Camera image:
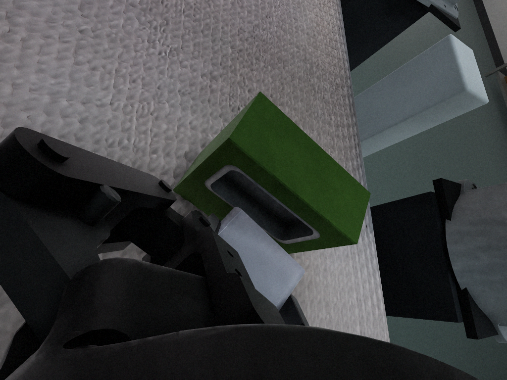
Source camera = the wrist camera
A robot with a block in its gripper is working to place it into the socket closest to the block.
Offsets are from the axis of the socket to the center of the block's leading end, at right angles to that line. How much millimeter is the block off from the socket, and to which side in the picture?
8.8 mm to the right
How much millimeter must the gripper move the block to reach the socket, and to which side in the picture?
8.8 mm to the left
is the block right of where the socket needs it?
yes
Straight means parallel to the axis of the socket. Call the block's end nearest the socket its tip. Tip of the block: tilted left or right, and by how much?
Right by 14°
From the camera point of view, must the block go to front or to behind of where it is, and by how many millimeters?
To front, 17.4 mm
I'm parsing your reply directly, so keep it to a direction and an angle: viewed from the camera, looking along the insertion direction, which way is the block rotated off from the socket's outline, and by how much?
counterclockwise 12°
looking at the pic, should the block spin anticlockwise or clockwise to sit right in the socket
clockwise
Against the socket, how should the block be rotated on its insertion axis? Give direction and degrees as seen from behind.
Clockwise 12°
